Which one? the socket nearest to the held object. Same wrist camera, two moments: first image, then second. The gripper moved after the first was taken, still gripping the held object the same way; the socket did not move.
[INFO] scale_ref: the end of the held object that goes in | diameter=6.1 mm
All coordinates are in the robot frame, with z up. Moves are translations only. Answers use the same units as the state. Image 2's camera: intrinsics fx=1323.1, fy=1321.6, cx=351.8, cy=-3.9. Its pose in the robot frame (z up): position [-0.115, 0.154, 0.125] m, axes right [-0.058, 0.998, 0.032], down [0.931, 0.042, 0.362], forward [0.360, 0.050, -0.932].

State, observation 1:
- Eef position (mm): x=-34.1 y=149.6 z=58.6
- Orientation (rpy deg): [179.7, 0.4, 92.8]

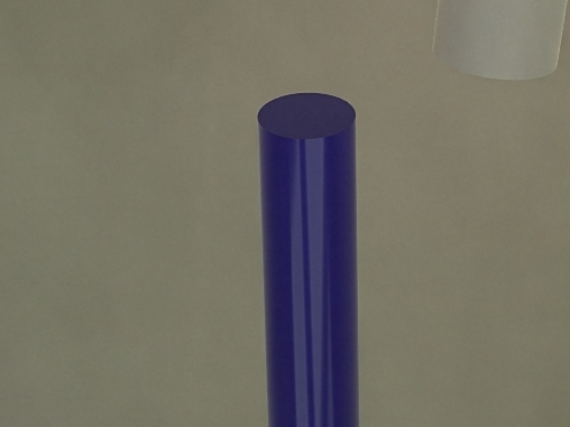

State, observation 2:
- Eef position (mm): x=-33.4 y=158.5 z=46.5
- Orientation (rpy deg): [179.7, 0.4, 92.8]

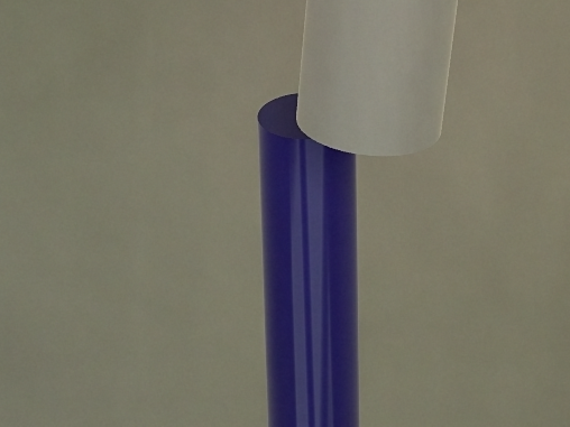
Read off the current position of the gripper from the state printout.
x=-33.4 y=158.5 z=46.5
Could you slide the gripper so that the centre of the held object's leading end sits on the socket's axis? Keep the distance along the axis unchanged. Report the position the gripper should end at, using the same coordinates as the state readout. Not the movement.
x=-33.5 y=161.8 z=52.4
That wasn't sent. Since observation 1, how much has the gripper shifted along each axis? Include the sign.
x=0.7 y=8.9 z=-12.1
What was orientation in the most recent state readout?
[179.7, 0.4, 92.8]
